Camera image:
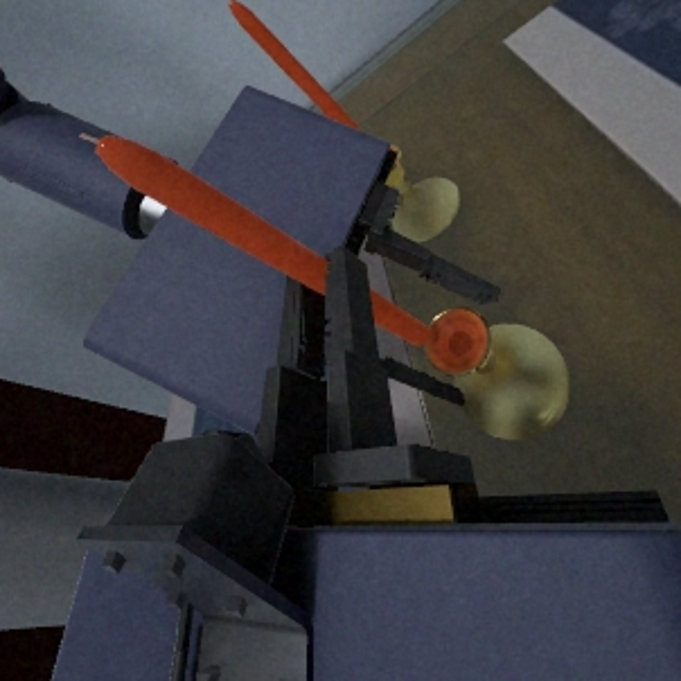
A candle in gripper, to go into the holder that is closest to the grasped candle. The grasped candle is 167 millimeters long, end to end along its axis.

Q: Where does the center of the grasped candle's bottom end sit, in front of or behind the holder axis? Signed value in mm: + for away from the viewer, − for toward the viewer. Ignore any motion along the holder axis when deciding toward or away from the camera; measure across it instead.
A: 12.2
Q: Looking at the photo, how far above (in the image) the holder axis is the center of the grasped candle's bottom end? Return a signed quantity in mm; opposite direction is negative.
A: -8.1
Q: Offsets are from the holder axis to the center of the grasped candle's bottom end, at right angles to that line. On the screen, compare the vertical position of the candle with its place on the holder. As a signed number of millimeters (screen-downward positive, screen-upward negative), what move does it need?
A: -8.1 mm
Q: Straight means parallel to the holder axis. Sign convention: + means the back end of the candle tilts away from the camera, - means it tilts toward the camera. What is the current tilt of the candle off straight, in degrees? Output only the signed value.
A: -8
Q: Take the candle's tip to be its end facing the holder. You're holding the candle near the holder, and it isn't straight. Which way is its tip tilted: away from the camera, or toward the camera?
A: away
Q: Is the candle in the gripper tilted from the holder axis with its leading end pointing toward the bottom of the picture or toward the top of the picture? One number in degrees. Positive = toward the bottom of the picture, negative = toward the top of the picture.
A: -1
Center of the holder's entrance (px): (455, 339)
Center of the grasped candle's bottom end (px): (419, 335)
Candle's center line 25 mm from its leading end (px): (396, 321)
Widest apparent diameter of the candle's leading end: 23 px
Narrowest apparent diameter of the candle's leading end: 21 px
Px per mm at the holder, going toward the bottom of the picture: 2.0
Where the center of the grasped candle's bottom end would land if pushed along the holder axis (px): (428, 341)
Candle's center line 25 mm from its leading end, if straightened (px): (392, 316)
